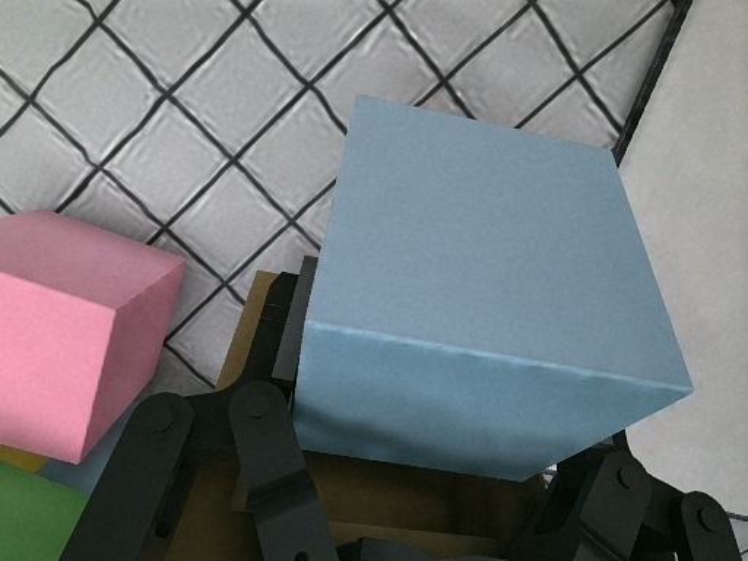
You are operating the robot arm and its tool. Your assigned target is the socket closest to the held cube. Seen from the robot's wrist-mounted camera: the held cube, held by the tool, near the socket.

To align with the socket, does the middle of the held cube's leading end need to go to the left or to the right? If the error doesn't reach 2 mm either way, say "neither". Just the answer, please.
Left

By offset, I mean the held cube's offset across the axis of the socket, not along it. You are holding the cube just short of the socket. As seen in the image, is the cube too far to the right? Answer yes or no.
Yes

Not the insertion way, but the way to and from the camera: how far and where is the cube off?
15.8 mm too far from the camera

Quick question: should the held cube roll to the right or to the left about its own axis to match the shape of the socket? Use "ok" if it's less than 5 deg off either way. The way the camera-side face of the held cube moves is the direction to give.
ok

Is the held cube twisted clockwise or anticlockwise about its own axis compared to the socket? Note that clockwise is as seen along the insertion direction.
Clockwise

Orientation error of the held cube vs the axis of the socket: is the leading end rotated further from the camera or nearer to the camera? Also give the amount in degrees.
12 deg further

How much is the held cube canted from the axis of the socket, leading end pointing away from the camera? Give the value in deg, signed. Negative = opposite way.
12
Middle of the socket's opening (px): (379, 403)
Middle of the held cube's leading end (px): (413, 359)
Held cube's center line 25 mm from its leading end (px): (433, 321)
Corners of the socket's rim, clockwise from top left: (283, 304), (474, 335), (512, 542), (229, 510)
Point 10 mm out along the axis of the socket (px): (385, 385)
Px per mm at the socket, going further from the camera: 2.6
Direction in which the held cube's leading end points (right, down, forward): [-0.18, 0.58, 0.79]
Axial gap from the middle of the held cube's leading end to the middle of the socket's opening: 0.0084 m
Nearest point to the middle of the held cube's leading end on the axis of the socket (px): (384, 388)
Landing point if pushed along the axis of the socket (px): (407, 374)
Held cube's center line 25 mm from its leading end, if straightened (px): (433, 308)
